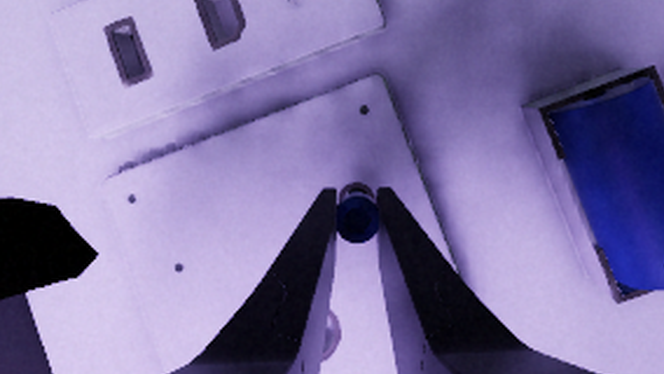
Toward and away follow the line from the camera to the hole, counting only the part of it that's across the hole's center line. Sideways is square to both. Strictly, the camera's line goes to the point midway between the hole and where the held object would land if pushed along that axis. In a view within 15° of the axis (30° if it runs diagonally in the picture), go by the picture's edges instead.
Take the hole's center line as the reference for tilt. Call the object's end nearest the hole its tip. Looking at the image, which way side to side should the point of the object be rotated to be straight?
Right

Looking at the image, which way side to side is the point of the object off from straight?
Left

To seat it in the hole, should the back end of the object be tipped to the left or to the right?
left

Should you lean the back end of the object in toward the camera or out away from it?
away
